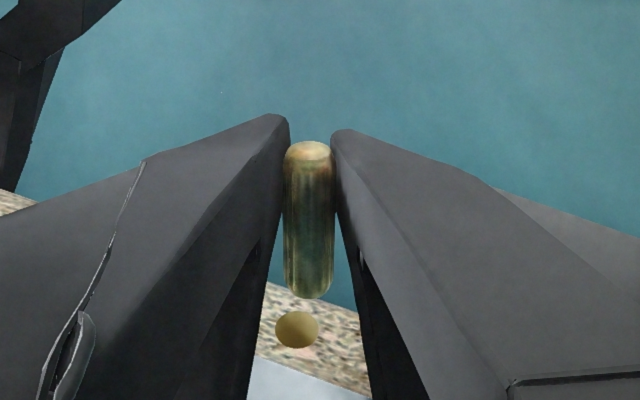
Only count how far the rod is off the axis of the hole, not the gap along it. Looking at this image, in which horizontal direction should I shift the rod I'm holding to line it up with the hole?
To the left.

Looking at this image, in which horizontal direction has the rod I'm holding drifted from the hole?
To the right.

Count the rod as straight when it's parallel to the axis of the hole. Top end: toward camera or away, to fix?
toward

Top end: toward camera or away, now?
away

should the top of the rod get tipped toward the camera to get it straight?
yes

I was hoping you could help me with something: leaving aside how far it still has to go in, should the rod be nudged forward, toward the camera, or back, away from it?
back
